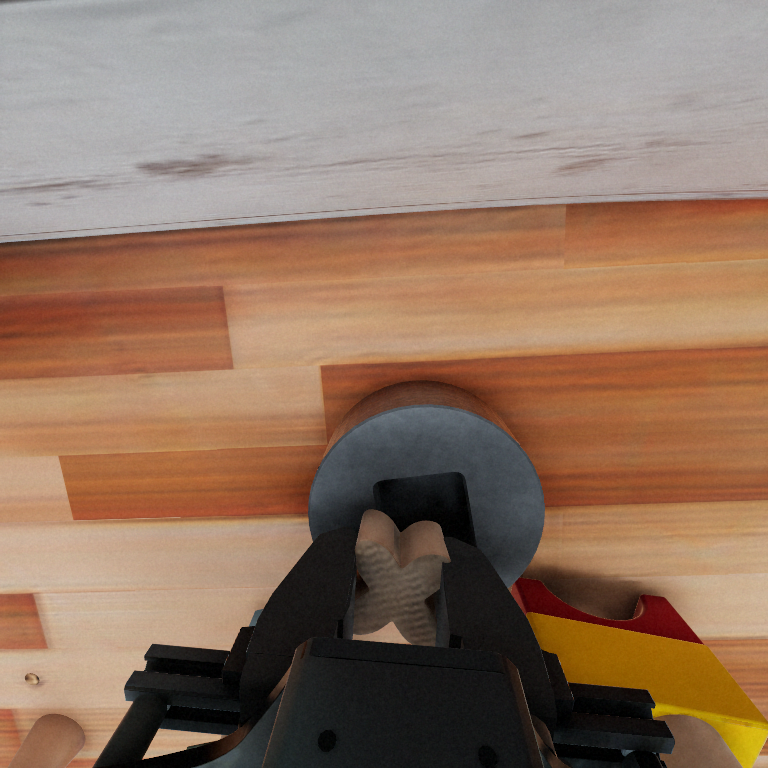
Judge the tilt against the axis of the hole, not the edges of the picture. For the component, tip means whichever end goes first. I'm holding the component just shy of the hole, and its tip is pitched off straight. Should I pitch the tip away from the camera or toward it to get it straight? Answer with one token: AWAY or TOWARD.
TOWARD
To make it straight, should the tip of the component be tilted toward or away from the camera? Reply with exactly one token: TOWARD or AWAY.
TOWARD
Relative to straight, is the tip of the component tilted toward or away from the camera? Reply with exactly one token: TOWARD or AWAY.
AWAY
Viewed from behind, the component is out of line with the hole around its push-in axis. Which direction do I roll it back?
Counterclockwise
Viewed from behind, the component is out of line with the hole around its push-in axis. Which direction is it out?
Clockwise
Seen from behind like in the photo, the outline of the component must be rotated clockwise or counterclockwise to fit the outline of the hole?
counterclockwise
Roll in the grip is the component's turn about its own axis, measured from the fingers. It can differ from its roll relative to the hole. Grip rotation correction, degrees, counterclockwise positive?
+5°
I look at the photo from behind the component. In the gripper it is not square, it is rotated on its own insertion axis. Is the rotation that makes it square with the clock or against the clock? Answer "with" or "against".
against
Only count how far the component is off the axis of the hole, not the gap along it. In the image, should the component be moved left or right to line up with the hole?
Right
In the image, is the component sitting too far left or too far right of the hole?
Left
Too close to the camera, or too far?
Too far.
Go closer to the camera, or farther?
Closer.
